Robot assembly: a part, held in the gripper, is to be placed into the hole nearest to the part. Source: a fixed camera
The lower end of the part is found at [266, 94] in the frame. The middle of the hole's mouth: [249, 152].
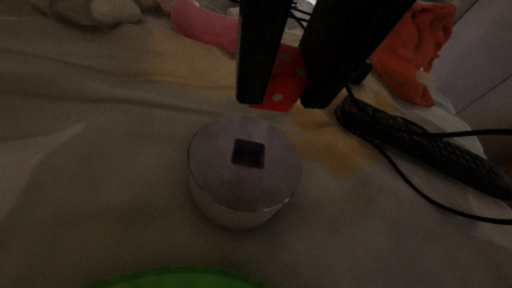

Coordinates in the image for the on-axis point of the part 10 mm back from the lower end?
[277, 73]

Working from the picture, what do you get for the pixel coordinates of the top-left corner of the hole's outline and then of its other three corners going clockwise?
[235, 137], [264, 144], [264, 169], [230, 163]

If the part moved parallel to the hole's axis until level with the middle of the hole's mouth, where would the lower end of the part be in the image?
[248, 149]

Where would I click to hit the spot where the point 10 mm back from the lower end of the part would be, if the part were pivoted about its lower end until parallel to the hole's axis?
[275, 68]

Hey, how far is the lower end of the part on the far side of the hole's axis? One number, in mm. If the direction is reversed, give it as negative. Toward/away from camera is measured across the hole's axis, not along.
2

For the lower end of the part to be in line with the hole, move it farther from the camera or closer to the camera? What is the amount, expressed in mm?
2 mm closer

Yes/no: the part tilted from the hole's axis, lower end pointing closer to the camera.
No

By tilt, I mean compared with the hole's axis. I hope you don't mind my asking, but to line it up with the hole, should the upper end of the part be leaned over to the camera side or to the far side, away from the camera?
Far side

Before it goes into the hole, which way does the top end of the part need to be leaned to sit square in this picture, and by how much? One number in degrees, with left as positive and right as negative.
6°

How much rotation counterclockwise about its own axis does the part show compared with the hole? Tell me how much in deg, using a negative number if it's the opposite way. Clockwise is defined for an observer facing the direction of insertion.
10
